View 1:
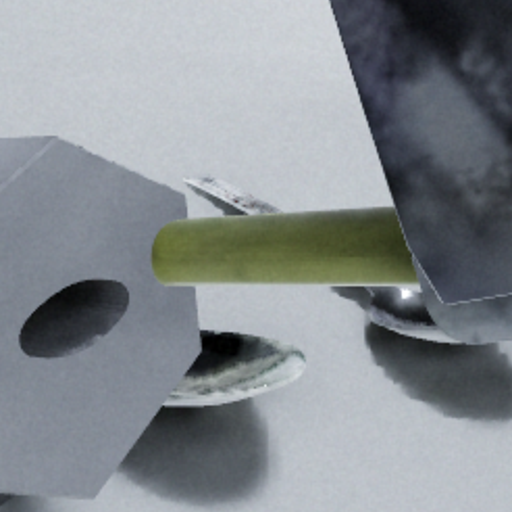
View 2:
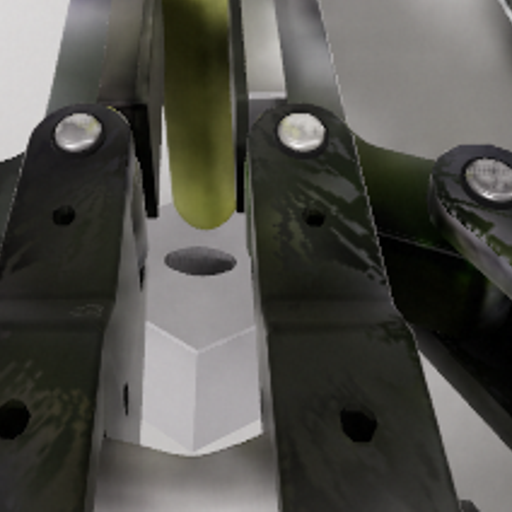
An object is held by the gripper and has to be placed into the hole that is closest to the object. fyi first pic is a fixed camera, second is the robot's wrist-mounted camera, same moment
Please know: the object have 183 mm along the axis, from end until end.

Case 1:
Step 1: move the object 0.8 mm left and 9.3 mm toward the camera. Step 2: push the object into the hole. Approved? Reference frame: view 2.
No. That move goes the wrong way. Swing the object's tail end 4° right and 3° away from the camera, pivoting on its leading end. Move the object 0.8 mm left and 9.3 mm away from the camera. Then push it straight in.
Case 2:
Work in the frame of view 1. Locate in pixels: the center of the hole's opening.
(77,317)
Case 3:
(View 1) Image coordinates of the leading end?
(176,251)
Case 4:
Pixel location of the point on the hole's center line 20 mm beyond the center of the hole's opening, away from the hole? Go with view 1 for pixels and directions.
(189,335)
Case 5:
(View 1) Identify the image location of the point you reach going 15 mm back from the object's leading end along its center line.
(285,247)
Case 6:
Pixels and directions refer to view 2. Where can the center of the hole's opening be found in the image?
(200,261)
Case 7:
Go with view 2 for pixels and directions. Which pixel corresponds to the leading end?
(206,217)
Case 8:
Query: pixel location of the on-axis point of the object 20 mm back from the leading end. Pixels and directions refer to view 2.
(202,134)
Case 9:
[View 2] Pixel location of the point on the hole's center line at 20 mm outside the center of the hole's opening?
(203,185)
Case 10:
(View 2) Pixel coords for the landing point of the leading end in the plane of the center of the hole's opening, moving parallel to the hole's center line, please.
(202,296)
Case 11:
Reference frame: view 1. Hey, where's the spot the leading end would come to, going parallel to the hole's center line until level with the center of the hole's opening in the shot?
(64,242)
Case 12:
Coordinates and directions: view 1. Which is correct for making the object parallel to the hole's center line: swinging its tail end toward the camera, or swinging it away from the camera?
Toward
